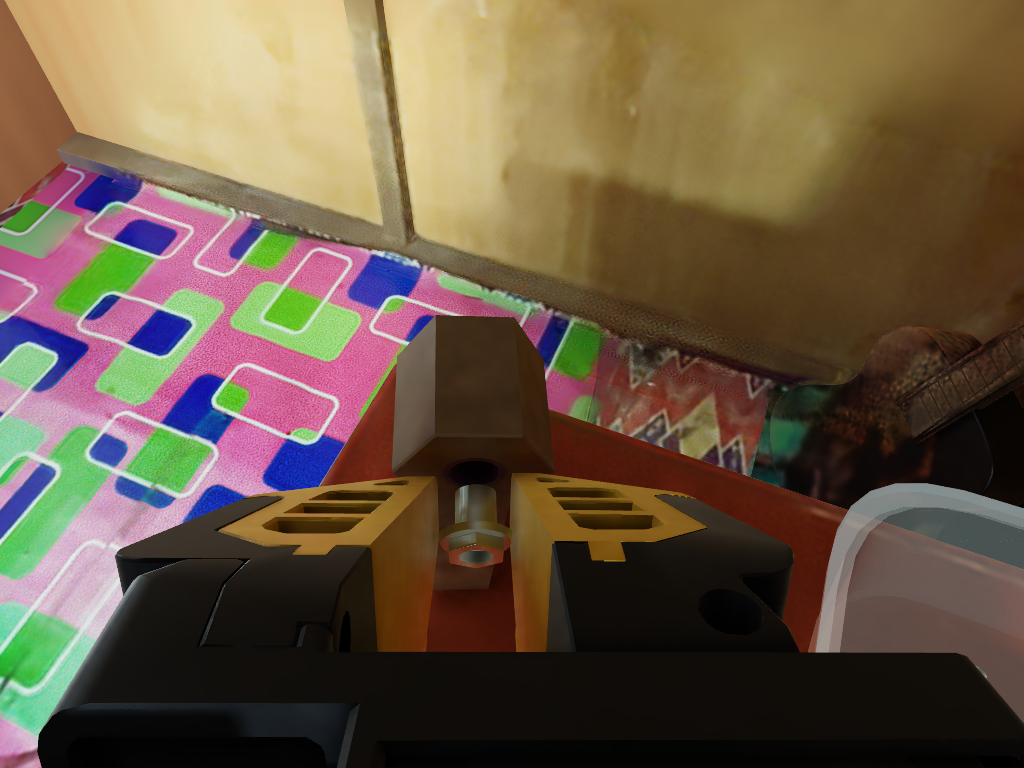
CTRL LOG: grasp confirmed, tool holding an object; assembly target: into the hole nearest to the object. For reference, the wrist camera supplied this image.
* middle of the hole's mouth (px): [474, 473]
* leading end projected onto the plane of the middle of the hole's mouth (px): [475, 479]
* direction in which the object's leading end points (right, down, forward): [-0.04, -0.82, 0.57]
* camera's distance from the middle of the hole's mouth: 14.4 cm
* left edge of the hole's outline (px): [448, 474]
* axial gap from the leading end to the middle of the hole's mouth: 3 mm
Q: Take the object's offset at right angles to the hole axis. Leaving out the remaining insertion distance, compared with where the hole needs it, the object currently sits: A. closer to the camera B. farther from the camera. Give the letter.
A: B
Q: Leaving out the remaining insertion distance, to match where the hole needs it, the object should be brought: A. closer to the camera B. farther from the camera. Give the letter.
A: A
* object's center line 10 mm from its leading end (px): [476, 542]
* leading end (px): [475, 493]
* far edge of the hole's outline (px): [474, 485]
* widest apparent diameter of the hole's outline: 52 px
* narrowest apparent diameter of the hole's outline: 25 px
